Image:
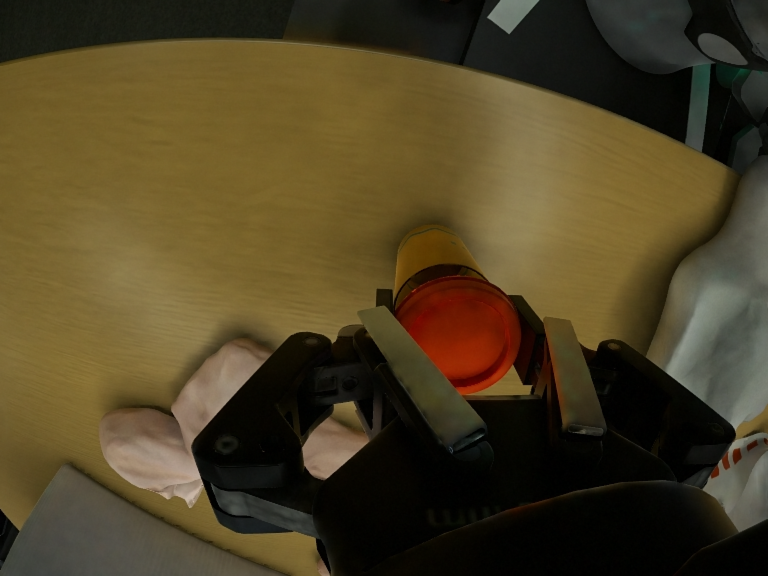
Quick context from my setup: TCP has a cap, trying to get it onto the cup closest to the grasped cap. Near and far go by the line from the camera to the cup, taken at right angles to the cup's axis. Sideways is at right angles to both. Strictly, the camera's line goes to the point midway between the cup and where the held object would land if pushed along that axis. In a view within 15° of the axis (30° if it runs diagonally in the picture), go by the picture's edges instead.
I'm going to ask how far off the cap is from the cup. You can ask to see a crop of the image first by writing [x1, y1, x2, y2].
[340, 170, 580, 410]
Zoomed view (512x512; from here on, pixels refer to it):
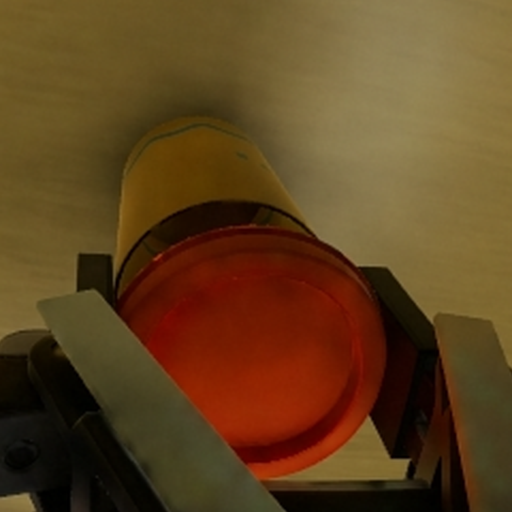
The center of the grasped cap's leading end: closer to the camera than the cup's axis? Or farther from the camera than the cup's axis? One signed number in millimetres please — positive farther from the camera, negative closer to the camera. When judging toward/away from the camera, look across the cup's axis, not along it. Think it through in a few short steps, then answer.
Leading end at (245, 354), cup at (226, 299)
Gap along the axis ≈ 19.1 mm
Pushed straight on, it lands at (226, 300)
Its miss has a component of 1.1 px farther from the camera
Scale that way ≈ 4.13 px/mm
Offset = 1.1 / 4.13 = 0.3 mm
Final answer: 0.3
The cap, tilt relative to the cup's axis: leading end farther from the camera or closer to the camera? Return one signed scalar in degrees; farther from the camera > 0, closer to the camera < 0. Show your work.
Leading end at (245, 354)
10 mm back along its center line: (255, 385)
If it were straight, that would be at (257, 387)
The difference has a component of 2.6 px closer to the camera
At about 4.42 px/mm, that's 2.6 / 4.42 = 0.6 mm
Its tail end leans asin(0.6 / 10) = 3° that way, so its leading end points farther from the camera
Final answer: 3
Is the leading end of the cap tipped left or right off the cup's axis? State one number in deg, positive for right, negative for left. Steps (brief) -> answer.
Leading end at (245, 354)
10 mm back along its center line: (255, 385)
If it were straight, that would be at (257, 387)
The difference has a component of 0.4 px left
At about 5.76 px/mm, that's 0.4 / 5.76 = 0.1 mm
Its tail end leans asin(0.1 / 10) = 1° that way, so its leading end points right
Final answer: 1
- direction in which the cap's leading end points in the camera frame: [-0.03, -0.42, 0.91]
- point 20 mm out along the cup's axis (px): (247, 356)
